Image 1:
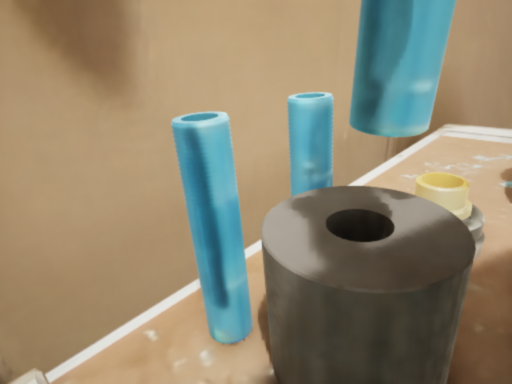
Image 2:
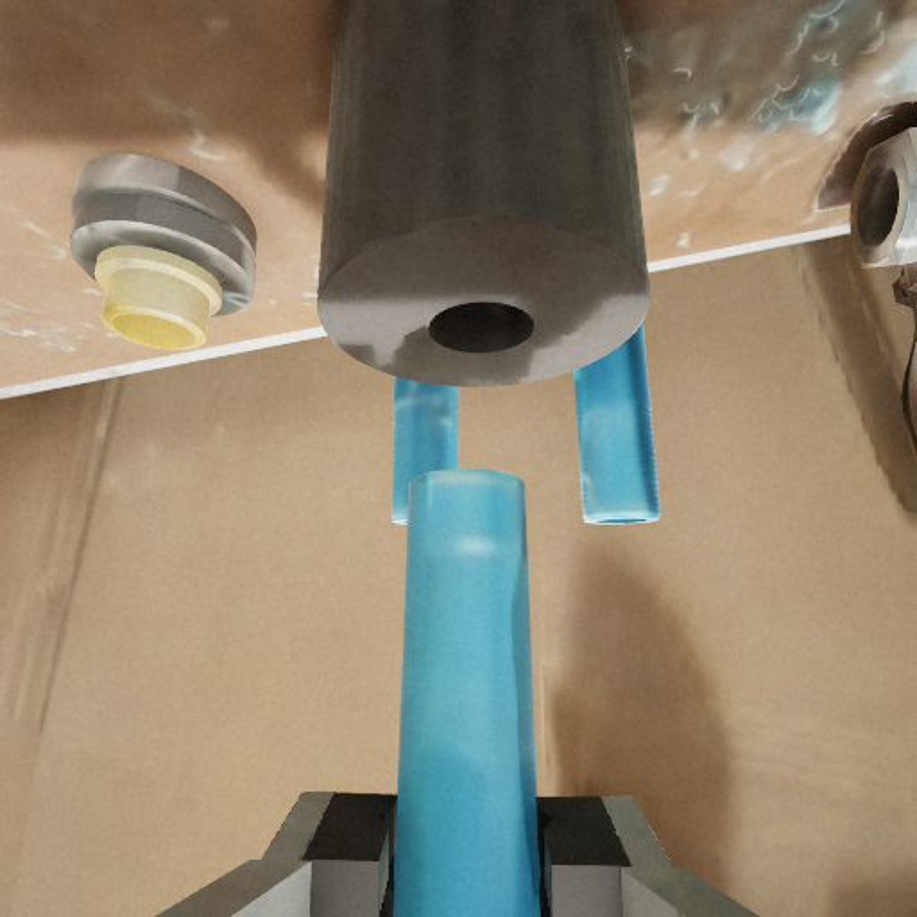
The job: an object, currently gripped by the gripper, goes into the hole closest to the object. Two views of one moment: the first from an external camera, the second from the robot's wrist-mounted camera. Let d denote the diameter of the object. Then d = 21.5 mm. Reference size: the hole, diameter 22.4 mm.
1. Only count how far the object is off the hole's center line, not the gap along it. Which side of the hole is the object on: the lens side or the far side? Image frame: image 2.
the lens side
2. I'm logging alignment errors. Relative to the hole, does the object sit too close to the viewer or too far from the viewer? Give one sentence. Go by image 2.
It sits too close to the viewer.
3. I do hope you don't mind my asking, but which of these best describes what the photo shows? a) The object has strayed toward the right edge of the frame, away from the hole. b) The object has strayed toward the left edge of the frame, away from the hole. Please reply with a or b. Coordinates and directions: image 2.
b
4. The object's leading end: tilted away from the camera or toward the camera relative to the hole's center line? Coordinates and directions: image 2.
Away
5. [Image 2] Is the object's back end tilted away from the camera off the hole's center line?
No
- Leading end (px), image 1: [387, 125]
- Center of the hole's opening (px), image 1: [359, 224]
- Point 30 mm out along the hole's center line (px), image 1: [363, 138]
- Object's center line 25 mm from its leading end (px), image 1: [402, 29]
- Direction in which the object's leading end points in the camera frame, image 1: [0.03, 0.88, 0.47]
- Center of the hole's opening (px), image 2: [481, 330]
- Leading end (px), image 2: [466, 484]
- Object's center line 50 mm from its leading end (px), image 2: [466, 797]
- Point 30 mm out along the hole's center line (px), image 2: [483, 467]
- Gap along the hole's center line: 34.3 mm
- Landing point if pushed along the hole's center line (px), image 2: [465, 316]
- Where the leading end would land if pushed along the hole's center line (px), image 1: [379, 228]
